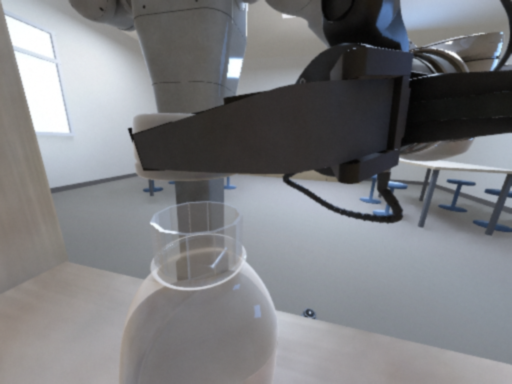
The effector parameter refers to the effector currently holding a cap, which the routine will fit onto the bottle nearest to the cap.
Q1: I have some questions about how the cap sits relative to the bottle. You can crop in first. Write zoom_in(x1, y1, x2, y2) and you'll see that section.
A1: zoom_in(100, 100, 290, 290)
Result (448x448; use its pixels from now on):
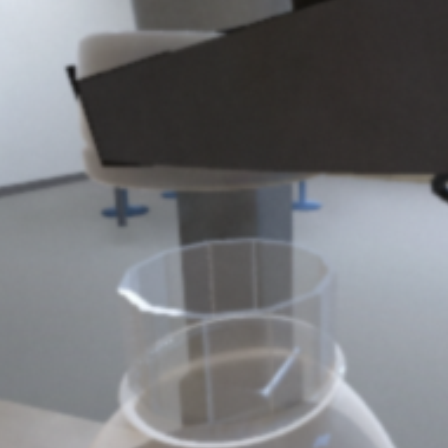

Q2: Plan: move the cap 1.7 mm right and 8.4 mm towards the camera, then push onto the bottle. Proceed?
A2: Yes. It's already straight, so go ahead.
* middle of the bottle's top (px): [234, 269]
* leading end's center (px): [219, 166]
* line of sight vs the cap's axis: 81°
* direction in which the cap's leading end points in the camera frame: [-0.02, 0.96, 0.27]

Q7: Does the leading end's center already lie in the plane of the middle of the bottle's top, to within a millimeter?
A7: no
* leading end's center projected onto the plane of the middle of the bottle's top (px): [224, 254]
